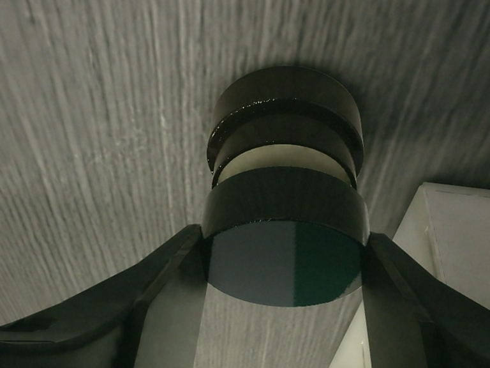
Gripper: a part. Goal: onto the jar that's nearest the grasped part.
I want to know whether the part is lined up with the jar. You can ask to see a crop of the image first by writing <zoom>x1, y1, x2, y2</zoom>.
<zoom>100, 68, 400, 368</zoom>
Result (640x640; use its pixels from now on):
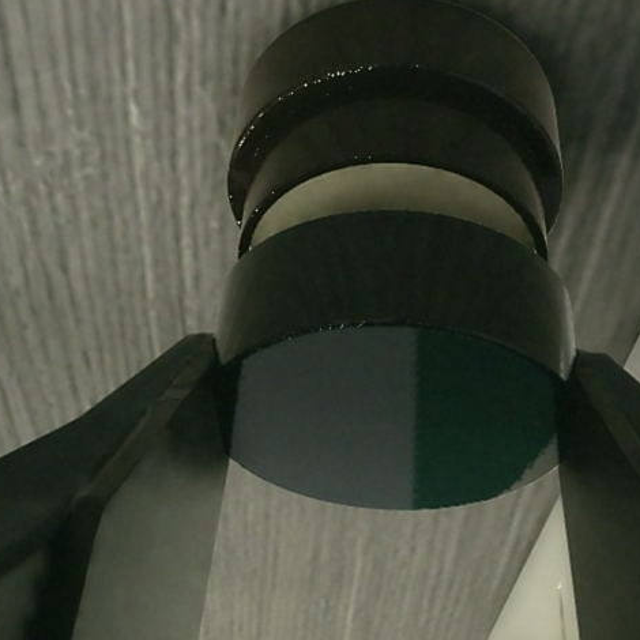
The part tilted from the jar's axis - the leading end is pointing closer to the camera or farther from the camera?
closer
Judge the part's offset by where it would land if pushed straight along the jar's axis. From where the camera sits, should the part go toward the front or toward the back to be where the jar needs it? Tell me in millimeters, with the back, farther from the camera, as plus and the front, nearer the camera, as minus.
-4 mm
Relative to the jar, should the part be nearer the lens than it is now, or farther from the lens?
Nearer
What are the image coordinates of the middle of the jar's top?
[391, 269]
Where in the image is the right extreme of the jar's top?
[549, 273]
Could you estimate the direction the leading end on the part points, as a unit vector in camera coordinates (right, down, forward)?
[0.07, -0.78, 0.62]
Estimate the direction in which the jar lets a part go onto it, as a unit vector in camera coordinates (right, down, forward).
[0.07, -0.73, 0.68]
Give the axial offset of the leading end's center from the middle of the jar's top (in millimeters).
5 mm
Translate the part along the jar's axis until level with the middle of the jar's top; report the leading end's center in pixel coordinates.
[393, 290]
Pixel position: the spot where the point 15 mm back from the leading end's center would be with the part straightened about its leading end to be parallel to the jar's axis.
[390, 418]
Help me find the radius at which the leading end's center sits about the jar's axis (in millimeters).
4 mm
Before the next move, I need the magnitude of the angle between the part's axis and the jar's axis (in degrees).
5°
